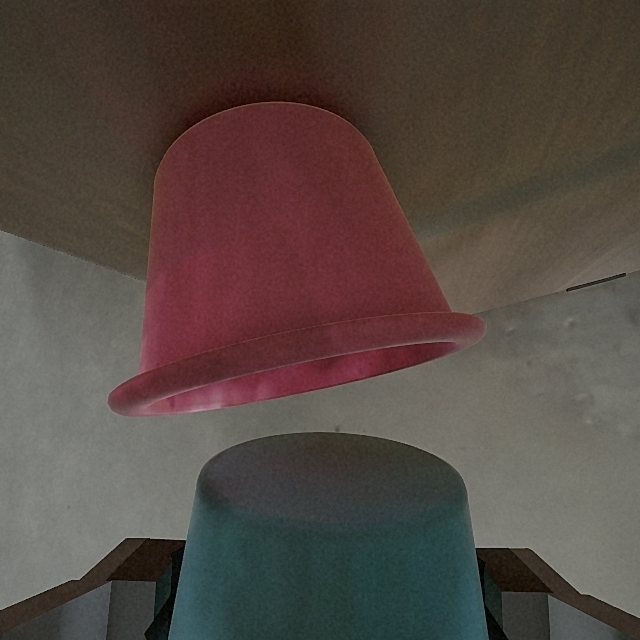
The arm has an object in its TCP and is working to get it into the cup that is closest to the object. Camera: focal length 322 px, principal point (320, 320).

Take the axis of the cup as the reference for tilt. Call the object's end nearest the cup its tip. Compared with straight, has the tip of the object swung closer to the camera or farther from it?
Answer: closer
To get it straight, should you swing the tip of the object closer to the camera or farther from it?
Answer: farther
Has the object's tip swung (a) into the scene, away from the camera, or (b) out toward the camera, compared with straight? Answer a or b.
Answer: b
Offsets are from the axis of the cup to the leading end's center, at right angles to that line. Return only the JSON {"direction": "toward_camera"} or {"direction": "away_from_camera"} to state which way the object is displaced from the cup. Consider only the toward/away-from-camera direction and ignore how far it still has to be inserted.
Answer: {"direction": "away_from_camera"}
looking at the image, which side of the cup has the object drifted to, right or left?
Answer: right
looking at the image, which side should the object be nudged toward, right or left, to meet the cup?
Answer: left
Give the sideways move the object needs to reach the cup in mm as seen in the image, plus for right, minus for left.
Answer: -1 mm
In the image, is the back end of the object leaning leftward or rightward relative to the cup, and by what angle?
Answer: Leftward, 13°
